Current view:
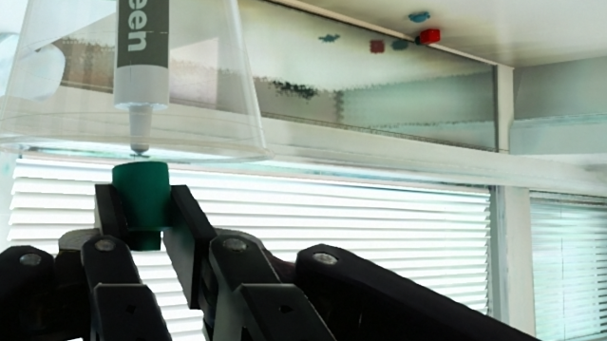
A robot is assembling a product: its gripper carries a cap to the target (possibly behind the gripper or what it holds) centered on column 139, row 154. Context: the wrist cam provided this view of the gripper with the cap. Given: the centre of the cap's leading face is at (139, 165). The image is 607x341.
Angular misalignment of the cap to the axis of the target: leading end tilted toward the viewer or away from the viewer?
away

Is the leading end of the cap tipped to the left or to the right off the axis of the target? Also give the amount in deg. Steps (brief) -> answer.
Leading end at (139, 165)
20 mm back along its center line: (142, 227)
If it were straight, that would be at (137, 227)
The difference has a component of 5.2 px to the right
At about 3.2 px/mm, that's 5.2 / 3.2 = 1.6 mm
Its rear end leans asin(1.6 / 20) = 5° that way, so its leading end points to the left
So: left, 5°
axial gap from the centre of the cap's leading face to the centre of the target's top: 3.6 mm
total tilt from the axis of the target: 9°
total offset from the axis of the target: 1.9 mm
